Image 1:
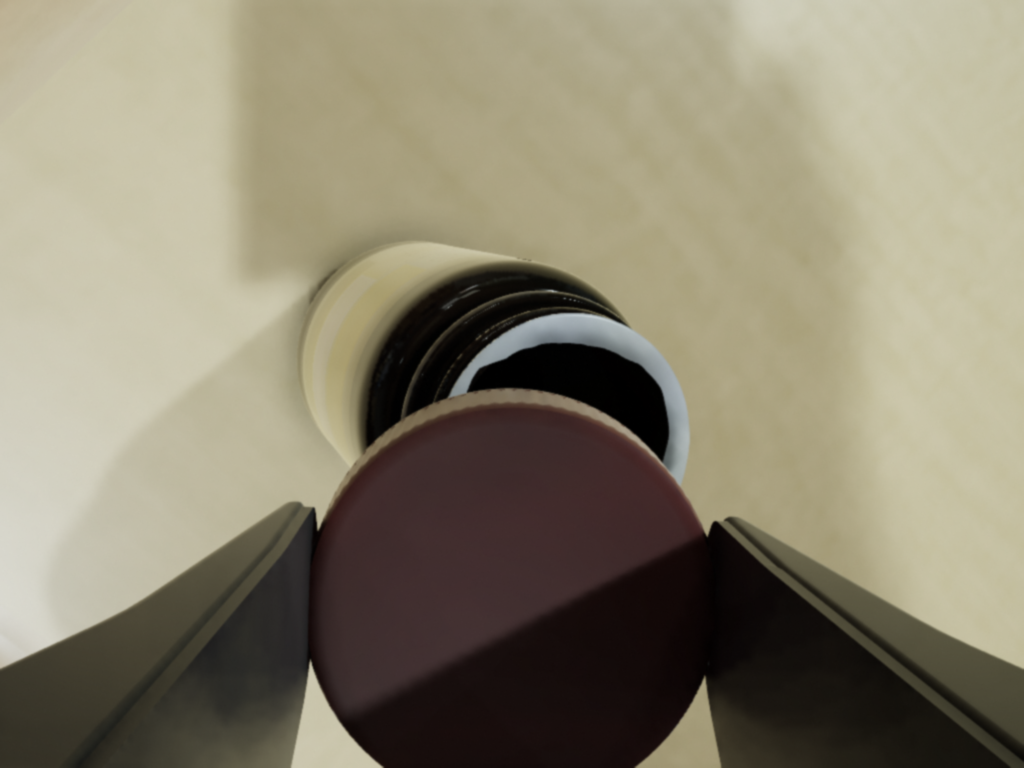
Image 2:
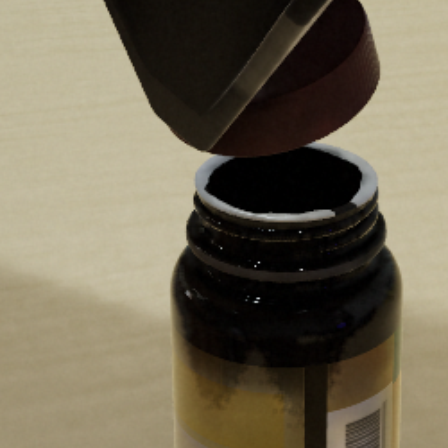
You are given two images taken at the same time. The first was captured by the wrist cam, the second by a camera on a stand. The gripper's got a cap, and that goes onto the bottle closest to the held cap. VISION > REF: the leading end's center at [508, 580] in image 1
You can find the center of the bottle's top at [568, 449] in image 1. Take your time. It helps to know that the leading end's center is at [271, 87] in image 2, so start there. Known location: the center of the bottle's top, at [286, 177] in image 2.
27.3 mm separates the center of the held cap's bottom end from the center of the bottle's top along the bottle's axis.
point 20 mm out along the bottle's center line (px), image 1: [632, 487]
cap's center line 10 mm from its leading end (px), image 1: [512, 607]
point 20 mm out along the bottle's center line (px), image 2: [285, 84]
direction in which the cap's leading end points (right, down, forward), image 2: [0.17, 0.75, 0.64]
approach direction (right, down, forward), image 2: [-0.02, 0.88, 0.47]
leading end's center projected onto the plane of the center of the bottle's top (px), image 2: [272, 220]
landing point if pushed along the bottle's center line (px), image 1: [440, 510]

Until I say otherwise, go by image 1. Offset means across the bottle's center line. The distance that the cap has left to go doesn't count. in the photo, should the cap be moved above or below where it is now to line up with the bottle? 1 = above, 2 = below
1

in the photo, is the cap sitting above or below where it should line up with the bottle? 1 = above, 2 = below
2

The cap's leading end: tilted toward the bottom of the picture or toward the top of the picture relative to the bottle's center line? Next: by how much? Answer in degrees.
down, 4.6°

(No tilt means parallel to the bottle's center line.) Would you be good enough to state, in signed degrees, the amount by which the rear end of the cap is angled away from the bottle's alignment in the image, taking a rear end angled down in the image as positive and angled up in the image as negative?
-4.6°

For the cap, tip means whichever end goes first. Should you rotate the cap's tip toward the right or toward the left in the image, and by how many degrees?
Toward the left, 16.4°

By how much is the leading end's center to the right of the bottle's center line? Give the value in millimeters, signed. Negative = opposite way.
-17.6

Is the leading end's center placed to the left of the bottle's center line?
yes

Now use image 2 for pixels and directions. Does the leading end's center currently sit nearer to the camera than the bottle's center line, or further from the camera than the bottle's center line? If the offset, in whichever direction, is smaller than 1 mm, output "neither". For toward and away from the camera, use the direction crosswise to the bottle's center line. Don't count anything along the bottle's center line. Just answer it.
nearer

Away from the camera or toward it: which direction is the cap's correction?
Away from the camera.
